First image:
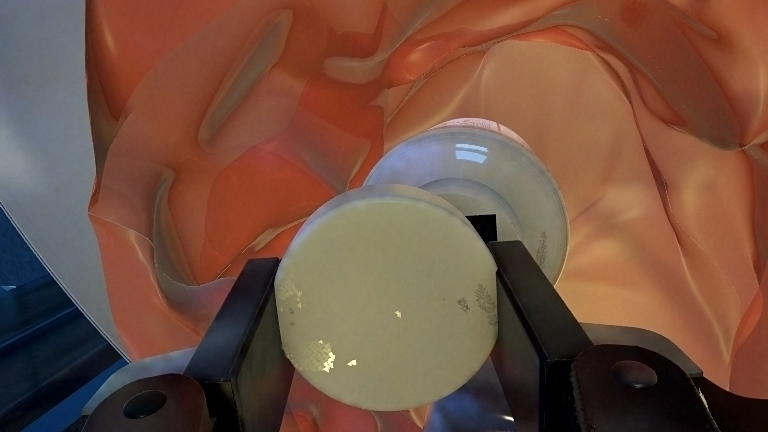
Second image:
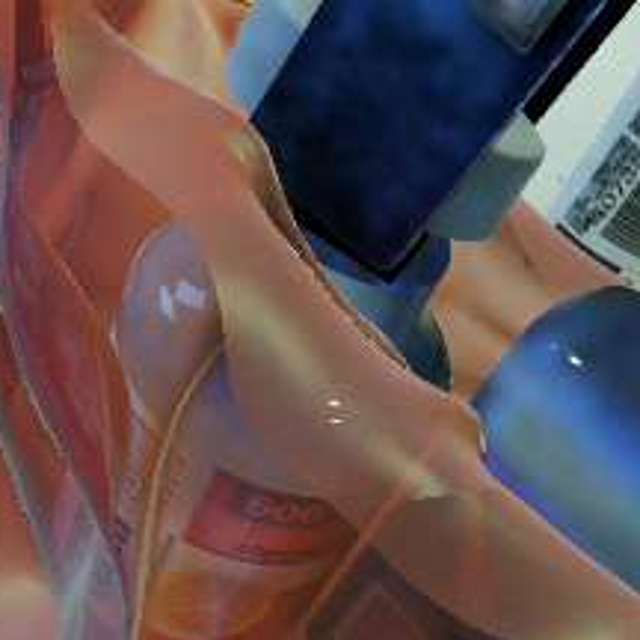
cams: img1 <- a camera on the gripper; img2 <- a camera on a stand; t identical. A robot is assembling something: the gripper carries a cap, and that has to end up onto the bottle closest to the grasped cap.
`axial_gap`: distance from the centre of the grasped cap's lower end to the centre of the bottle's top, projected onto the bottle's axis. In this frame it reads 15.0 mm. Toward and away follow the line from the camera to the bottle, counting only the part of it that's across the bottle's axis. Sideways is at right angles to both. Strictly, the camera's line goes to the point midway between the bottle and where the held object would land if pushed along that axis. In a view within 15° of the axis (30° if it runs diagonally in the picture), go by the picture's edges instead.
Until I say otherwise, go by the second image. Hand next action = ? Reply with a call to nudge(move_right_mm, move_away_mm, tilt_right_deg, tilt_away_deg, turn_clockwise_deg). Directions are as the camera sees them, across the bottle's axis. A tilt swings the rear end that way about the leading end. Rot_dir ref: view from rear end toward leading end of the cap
nudge(2.9, 10.0, -4, -11, 0)
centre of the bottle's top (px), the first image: (448, 264)
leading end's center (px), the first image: (387, 285)
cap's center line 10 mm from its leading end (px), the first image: (387, 307)
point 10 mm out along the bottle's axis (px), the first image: (444, 280)
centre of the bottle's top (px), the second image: (355, 213)
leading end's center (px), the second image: (365, 144)
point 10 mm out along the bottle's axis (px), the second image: (385, 154)
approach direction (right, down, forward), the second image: [-0.37, 0.57, 0.73]
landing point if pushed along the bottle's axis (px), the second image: (320, 237)
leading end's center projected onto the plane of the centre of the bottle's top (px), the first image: (401, 261)
